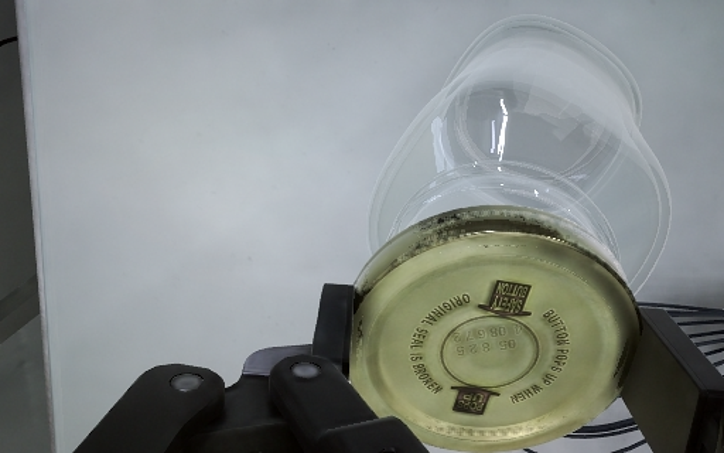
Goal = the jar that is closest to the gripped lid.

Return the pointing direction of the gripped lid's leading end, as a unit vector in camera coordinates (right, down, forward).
[0.04, -0.55, 0.84]
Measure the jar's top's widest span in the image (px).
244 px
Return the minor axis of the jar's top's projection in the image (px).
207 px
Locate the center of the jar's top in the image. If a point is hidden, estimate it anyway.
(493, 295)
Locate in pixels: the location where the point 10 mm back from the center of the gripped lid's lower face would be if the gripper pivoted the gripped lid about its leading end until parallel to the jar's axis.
(480, 347)
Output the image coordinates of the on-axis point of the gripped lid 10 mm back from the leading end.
(490, 353)
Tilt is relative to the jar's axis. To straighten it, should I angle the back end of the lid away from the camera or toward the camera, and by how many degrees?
Toward the camera, 7 degrees
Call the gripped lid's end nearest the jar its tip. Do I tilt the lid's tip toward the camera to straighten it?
No.
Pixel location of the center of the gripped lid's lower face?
(485, 323)
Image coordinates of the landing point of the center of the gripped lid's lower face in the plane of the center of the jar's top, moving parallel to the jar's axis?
(492, 295)
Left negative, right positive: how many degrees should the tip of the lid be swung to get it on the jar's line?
14°
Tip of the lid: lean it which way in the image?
Right
